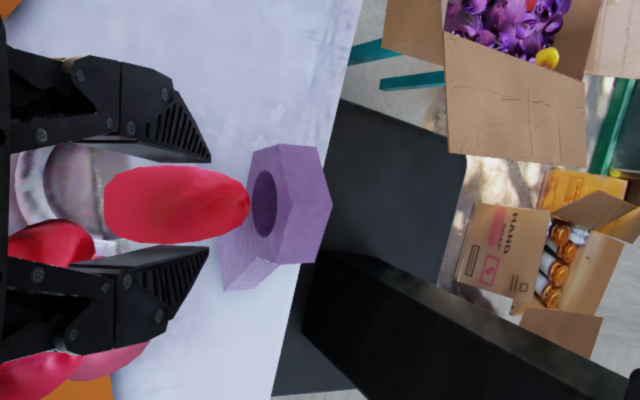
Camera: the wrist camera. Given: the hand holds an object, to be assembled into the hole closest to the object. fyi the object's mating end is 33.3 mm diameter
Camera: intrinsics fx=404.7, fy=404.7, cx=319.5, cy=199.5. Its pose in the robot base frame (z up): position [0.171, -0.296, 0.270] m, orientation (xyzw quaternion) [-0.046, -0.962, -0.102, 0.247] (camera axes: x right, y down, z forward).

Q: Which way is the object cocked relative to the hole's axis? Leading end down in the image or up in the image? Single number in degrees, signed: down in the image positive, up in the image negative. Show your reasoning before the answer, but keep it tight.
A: Leading end at x=248, y=203
50 mm back along its center line: x=145, y=204
If it were straight, that would be at x=146, y=202
The difference has a component of 2.2 px down in the image
At about 2.1 px/mm, that's 2.2 / 2.1 = 1.0 mm
Its back end leans asin(1.0 / 50) = 1° that way, so its leading end points up in the image
=> -1
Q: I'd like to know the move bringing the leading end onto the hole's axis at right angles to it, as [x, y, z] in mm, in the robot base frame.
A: [-0.3, -2.1, 11.1]
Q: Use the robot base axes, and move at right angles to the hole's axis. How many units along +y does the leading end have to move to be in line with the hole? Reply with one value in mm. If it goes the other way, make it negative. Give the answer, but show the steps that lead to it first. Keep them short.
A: Move down in the image ≈ -0.1 mm, along [0.16, 0.97, 0.18]
Move farther from the camera ≈ -11.3 mm, along [0.03, 0.17, -0.98]
y: -0.1 × 0.97 + -11.3 × 0.17 = -2.0 mm
=> -2.0
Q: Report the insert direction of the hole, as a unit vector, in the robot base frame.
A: [-0.99, 0.16, 0.00]
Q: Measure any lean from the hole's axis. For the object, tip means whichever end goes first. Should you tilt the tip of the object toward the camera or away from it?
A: away
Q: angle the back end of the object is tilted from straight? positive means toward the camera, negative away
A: -6°
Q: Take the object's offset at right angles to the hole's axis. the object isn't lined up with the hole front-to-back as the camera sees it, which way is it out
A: back, away from the camera
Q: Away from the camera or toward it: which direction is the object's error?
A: Away from the camera.
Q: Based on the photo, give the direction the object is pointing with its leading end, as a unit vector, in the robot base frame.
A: [-0.99, 0.12, 0.09]
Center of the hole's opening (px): x=263, y=203
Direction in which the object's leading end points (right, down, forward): [0.91, 0.00, 0.41]
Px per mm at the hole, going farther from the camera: 0.7
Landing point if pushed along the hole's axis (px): x=255, y=203
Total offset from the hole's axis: 11.3 mm
